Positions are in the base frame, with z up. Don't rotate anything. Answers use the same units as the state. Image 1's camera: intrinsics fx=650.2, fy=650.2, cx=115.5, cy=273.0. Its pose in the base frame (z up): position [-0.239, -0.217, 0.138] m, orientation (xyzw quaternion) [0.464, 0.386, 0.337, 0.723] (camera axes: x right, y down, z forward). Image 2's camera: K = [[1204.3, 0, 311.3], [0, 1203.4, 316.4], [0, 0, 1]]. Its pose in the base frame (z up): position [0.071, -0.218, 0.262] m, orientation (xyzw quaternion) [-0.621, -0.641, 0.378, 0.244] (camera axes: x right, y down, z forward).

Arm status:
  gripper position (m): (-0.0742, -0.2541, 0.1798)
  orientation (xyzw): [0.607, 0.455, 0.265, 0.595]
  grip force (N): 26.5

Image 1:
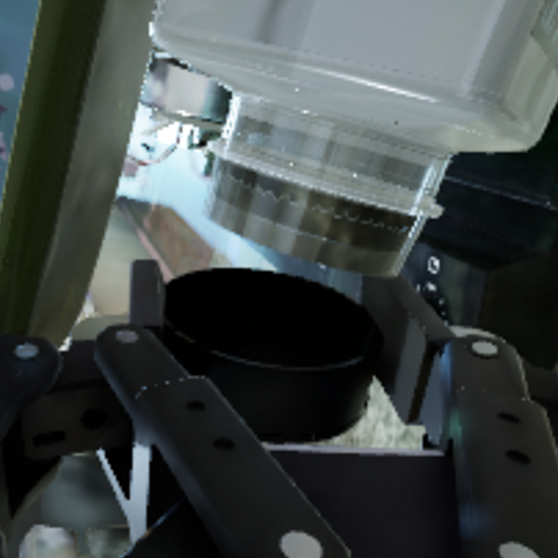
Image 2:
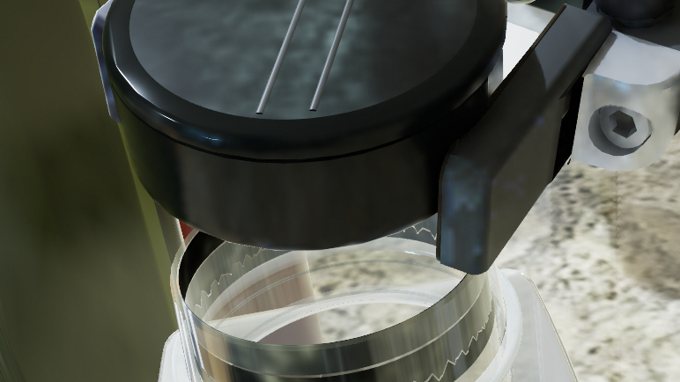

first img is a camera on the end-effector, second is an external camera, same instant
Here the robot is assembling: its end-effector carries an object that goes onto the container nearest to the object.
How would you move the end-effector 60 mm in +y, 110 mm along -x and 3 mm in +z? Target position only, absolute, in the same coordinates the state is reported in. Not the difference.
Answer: (-0.1842, -0.1941, 0.1828)

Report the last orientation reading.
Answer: [0.607, 0.455, 0.265, 0.595]
